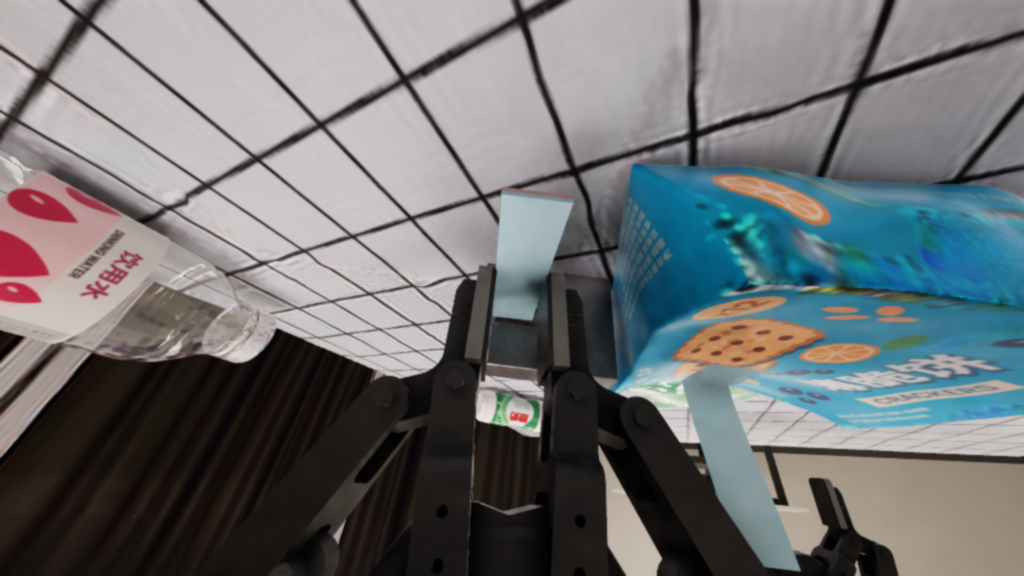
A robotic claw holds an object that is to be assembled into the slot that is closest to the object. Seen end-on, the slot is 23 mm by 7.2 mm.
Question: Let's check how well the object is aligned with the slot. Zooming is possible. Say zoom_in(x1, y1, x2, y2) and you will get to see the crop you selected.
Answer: zoom_in(430, 170, 600, 340)
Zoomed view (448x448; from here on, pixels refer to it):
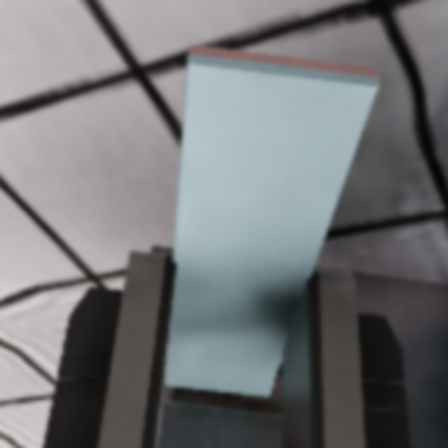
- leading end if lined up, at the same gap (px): [235, 385]
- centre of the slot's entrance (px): [234, 390]
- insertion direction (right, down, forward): [-0.07, 0.53, 0.84]
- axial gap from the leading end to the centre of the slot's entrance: 2.1 mm

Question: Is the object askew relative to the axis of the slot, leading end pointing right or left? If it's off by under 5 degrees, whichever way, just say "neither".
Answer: neither
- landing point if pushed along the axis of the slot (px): [216, 387]
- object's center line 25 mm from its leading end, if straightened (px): [229, 308]

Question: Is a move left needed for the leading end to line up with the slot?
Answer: no

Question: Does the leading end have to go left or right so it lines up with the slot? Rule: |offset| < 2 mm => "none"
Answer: right
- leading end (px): [217, 382]
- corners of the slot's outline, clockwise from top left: [174, 365], [298, 381], [296, 416], [169, 400]

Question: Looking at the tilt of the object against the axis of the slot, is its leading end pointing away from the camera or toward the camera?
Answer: away

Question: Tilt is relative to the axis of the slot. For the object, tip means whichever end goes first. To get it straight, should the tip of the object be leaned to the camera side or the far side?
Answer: Lean it 2° to the camera side.
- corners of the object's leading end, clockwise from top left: [165, 368], [270, 380], [269, 397], [162, 385]
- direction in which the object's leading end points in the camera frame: [-0.09, 0.49, 0.87]
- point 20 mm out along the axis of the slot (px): [246, 335]
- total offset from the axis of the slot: 3.4 mm
